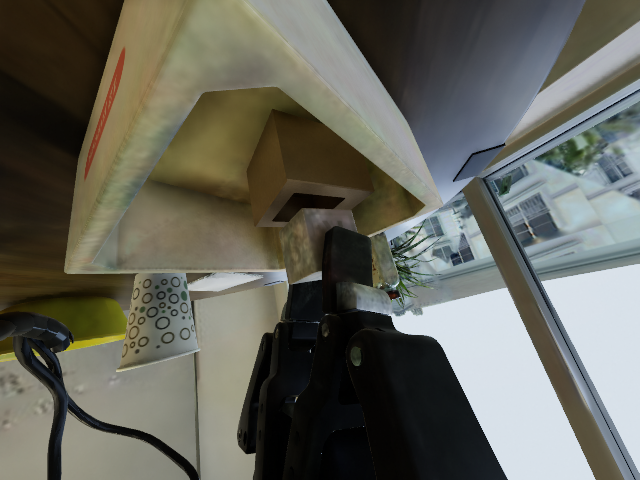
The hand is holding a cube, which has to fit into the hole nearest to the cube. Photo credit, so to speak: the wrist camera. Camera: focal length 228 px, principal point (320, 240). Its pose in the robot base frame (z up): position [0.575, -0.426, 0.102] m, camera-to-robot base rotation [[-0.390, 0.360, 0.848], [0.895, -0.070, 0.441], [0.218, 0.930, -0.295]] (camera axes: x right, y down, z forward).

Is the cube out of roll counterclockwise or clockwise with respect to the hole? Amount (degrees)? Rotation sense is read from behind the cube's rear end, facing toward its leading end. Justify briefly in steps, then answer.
Across its leading end, its midline runs from (288, 220) to (336, 220)
Matched to the hole, that would run from (288, 220) to (335, 221)
So it's rolled about 1° counterclockwise
Final answer: Counterclockwise, 1 degree

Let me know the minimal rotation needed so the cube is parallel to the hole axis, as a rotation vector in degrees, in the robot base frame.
[1, -1, 0]

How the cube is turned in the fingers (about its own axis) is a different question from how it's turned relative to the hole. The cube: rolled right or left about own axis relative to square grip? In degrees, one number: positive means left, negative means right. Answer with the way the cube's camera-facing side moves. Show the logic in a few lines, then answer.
Across its leading end, its midline runs from (288, 220) to (336, 220)
Square in the fingers, that would run from (288, 220) to (336, 220)
So it's rolled about 0°
Final answer: 0

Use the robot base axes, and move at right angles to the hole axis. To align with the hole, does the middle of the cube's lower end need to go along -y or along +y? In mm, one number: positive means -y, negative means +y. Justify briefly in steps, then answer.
Move right ≈ -2.0 mm, along [-0.45, 0.89, 0.00]
Move farther from the camera ≈ 3.7 mm, along [0.89, 0.45, 0.00]
y: -2.0 × 0.89 + 3.7 × 0.45 = -0.1 mm
Final answer: 0.1

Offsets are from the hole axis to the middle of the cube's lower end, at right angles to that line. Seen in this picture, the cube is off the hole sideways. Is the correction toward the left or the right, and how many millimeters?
Toward the left, 2.0 mm

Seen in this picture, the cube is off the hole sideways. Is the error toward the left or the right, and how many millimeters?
Toward the right, 2.0 mm

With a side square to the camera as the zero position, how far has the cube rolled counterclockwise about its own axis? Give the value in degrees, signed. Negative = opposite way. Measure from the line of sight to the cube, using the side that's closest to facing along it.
-34

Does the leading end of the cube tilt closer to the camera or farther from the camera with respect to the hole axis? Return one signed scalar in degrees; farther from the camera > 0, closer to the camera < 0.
-2

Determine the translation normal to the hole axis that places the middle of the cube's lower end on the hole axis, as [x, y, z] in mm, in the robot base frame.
[4.2, -0.1, 0.0]

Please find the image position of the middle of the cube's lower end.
(313, 220)

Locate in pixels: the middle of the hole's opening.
(307, 210)

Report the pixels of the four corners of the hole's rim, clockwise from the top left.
(294, 192), (346, 197), (317, 222), (271, 221)

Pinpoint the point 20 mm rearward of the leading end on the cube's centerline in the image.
(322, 256)

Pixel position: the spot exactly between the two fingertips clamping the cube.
(327, 245)

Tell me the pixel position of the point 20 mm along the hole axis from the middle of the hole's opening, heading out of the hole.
(315, 243)

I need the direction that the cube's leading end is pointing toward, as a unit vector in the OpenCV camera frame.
[-0.22, -0.94, 0.27]

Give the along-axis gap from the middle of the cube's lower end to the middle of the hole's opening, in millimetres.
8.7 mm

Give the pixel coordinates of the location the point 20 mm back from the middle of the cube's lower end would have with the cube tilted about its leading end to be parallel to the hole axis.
(322, 256)

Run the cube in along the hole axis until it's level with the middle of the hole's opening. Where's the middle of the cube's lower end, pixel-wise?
(310, 206)
